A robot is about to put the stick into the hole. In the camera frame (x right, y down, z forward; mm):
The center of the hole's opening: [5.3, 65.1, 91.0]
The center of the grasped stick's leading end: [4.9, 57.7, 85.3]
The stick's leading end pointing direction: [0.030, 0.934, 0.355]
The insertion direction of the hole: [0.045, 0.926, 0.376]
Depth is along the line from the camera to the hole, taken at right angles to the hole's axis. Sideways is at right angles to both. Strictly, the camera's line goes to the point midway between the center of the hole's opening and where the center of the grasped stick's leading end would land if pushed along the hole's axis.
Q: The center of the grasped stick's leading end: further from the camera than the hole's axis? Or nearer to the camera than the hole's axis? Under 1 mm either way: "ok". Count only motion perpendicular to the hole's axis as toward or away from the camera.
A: Nearer
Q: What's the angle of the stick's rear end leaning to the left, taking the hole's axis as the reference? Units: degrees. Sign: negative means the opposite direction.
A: -1
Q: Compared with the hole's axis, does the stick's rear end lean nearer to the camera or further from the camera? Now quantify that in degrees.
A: Further, 1 degree
